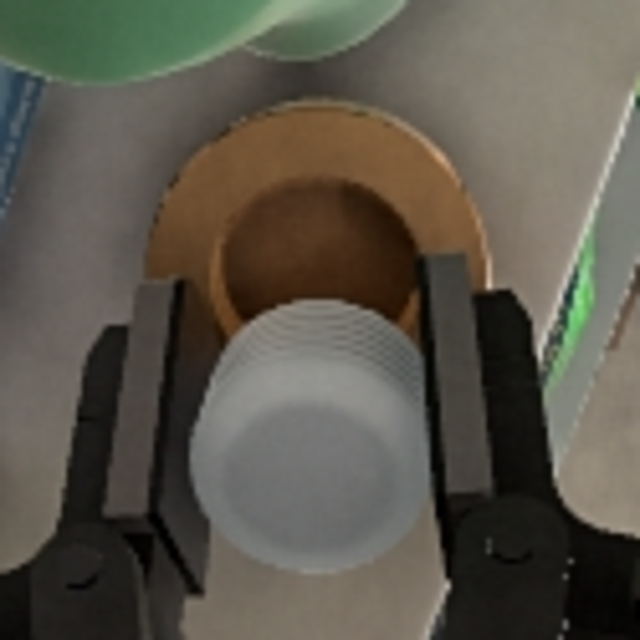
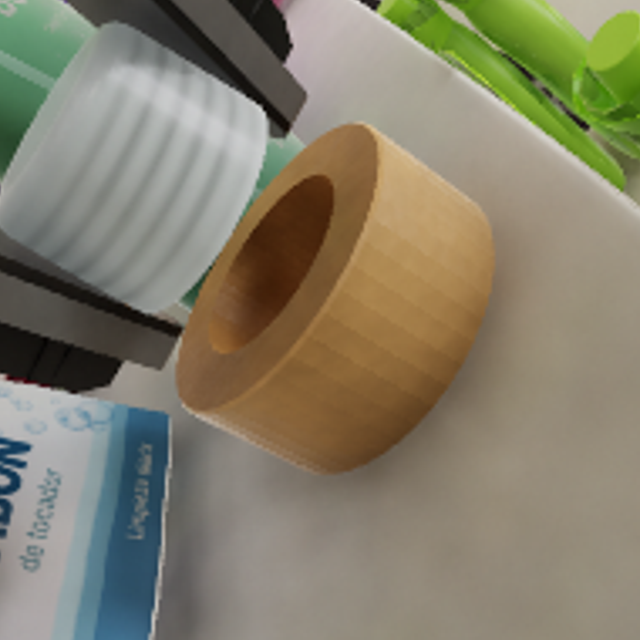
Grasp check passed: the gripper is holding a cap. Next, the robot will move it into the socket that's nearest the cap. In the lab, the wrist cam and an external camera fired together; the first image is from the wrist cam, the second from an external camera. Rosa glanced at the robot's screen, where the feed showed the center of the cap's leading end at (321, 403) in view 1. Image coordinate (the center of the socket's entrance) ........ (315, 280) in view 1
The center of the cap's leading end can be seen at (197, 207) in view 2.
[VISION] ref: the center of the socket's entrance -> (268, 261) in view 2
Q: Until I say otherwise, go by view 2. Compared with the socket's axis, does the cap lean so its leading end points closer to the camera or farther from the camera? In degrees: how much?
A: 6° farther

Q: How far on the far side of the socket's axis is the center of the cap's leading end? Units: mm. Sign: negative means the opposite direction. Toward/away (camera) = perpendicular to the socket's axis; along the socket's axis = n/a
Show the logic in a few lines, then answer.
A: Leading end at (197, 207), socket at (268, 261)
Gap along the axis ≈ 17.0 mm
Pushed straight in, it lands at (301, 273)
Its miss has a component of 34.2 px closer to the camera
Scale that way ≈ 2.49 px/mm
Offset = 34.2 / 2.49 = 13.7 mm
Answer: -13.7
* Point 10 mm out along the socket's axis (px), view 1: (312, 294)
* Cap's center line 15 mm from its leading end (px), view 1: (312, 451)
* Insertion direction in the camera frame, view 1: [0.02, -0.16, 0.99]
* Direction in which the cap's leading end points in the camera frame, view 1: [0.06, -0.26, 0.96]
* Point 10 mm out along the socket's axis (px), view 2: (214, 227)
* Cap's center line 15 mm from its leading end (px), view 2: (96, 148)
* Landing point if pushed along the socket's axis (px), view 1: (326, 369)
